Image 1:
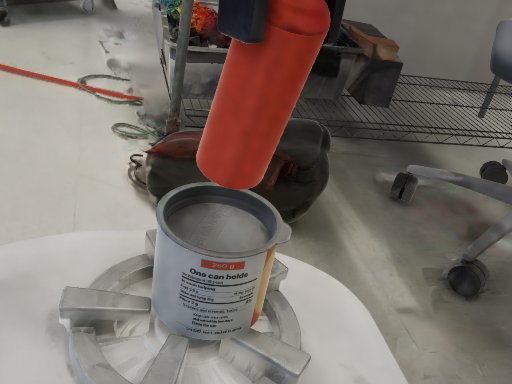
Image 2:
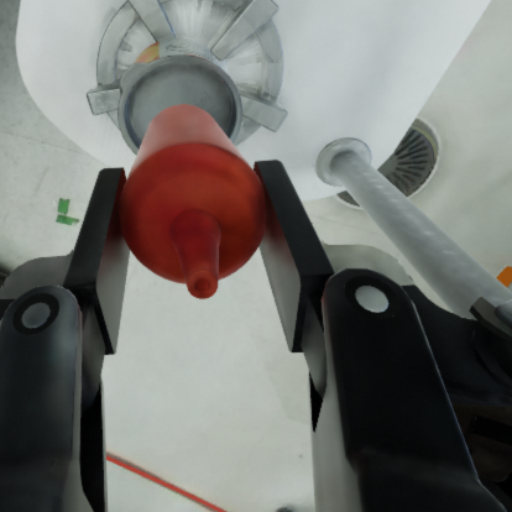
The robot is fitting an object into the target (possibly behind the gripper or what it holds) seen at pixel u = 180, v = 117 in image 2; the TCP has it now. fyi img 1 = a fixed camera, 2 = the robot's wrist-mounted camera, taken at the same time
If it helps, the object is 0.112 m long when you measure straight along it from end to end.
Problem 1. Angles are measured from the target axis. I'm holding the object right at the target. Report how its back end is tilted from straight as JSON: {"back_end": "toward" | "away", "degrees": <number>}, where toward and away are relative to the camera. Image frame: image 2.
{"back_end": "toward", "degrees": 13.3}

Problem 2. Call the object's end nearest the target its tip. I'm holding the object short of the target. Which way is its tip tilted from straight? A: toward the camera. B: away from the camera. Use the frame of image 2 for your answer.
B

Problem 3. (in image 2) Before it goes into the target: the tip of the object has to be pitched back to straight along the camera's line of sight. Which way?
Toward the lens
